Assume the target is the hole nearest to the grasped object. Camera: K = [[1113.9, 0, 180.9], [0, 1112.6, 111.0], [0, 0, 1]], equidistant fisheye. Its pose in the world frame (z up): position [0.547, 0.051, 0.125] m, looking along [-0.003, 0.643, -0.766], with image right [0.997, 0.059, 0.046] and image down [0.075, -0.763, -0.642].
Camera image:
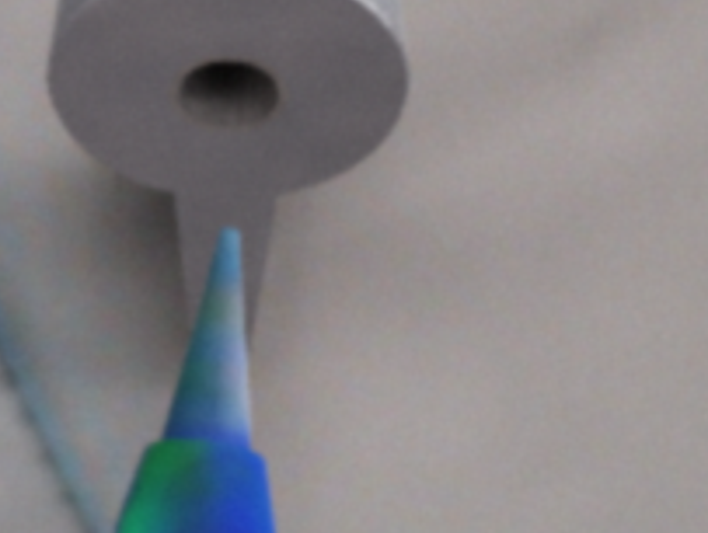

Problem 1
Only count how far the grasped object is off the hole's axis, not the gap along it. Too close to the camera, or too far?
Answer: Too far.
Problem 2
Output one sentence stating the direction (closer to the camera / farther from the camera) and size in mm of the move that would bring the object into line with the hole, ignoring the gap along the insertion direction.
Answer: Move it 2 mm closer to the camera.
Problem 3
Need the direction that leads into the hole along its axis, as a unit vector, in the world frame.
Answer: [-0.02, 1.00, 0.00]
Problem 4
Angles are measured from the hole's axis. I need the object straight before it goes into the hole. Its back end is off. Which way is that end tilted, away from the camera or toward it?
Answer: Away from the camera.
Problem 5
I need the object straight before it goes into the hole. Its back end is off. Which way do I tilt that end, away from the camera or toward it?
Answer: Toward the camera.
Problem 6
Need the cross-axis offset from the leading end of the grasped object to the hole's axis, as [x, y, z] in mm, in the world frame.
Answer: [-0.3, 0.0, 2.3]
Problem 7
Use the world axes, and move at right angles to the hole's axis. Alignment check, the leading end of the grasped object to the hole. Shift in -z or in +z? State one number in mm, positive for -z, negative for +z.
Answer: -2
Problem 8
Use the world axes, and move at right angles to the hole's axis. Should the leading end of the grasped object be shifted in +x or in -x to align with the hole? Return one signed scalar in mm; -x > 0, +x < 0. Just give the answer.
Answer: 0
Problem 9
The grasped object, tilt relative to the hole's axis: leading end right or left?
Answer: Right
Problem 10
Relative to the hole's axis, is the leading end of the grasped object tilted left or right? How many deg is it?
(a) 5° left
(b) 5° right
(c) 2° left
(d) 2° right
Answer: b
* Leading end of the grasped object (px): [229, 232]
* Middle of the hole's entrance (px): [228, 95]
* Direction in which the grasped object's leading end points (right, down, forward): [0.11, -0.82, 0.56]
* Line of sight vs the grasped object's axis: 62°
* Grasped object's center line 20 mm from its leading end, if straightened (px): [225, 471]
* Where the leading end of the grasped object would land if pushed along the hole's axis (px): [230, 112]
